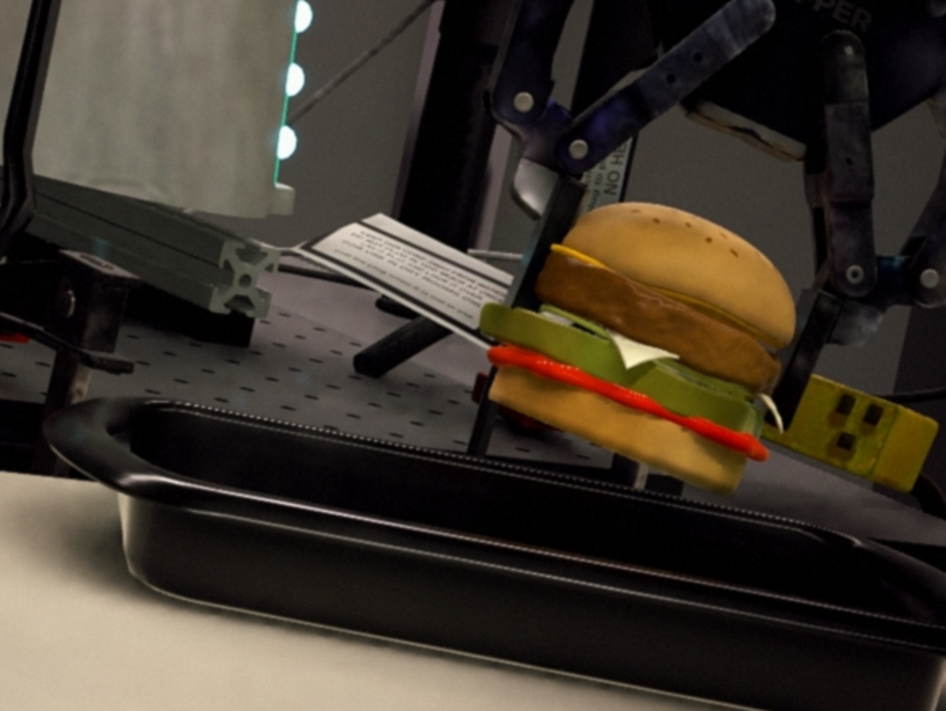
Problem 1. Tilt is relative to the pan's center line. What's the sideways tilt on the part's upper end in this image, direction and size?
Right, 10.1°
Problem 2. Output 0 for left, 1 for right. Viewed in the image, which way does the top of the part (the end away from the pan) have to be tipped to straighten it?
0
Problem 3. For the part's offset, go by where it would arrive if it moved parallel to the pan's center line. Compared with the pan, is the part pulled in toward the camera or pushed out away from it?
Pulled in
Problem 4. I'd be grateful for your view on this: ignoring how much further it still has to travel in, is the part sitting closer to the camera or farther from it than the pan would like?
closer
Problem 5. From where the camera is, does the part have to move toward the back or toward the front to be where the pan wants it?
back
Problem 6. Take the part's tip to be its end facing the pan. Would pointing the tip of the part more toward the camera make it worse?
Yes
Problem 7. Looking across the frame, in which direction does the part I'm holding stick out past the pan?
To the right.
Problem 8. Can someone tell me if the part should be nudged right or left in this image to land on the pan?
It should be nudged left.
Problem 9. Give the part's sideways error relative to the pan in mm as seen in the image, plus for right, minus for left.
+15.4 mm
